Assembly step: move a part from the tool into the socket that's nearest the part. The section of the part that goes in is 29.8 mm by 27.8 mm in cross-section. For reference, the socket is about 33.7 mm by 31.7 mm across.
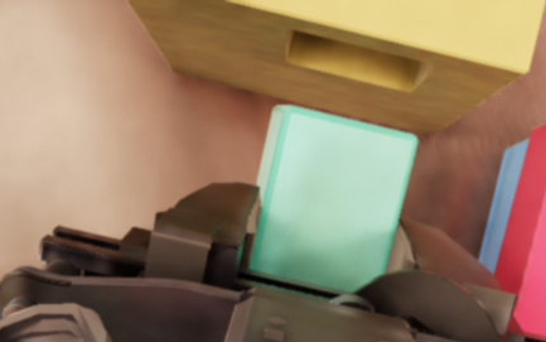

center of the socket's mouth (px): (354, 63)
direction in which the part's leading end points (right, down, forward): [0.23, -0.96, -0.17]
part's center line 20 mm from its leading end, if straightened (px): (321, 204)
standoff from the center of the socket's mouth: 14.7 mm
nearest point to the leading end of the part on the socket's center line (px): (340, 124)

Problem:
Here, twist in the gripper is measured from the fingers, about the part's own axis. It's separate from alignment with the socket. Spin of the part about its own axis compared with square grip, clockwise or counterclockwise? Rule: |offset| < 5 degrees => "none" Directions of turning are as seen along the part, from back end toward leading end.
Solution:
clockwise

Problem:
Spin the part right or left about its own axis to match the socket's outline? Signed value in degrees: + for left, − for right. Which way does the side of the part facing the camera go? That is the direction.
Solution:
8
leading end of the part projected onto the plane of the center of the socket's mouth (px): (357, 54)
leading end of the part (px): (342, 118)

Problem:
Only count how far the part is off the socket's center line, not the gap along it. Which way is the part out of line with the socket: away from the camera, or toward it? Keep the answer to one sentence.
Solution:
It is out of line toward the camera.

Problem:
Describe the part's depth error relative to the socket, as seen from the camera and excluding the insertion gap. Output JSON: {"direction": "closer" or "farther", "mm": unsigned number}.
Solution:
{"direction": "closer", "mm": 8.5}
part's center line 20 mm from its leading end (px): (321, 203)

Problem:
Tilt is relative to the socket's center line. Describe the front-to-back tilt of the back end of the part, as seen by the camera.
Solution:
Leaning away from the camera

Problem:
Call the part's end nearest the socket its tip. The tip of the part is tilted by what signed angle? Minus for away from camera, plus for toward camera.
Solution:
+9°
